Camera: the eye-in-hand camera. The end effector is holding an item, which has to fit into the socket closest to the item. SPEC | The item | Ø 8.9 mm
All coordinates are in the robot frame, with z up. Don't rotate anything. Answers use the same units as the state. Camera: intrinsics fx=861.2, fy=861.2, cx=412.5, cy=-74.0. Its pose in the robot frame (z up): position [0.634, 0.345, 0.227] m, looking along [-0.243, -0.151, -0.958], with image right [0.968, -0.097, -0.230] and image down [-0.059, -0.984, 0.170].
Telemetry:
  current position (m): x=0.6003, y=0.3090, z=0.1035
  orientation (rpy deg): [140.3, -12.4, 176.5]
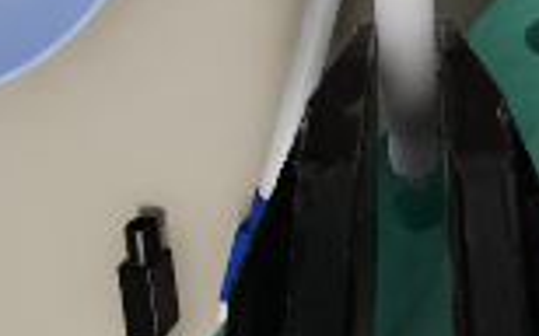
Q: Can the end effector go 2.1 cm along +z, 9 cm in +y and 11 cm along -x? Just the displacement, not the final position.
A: x=-0.1100, y=0.0900, z=0.0210
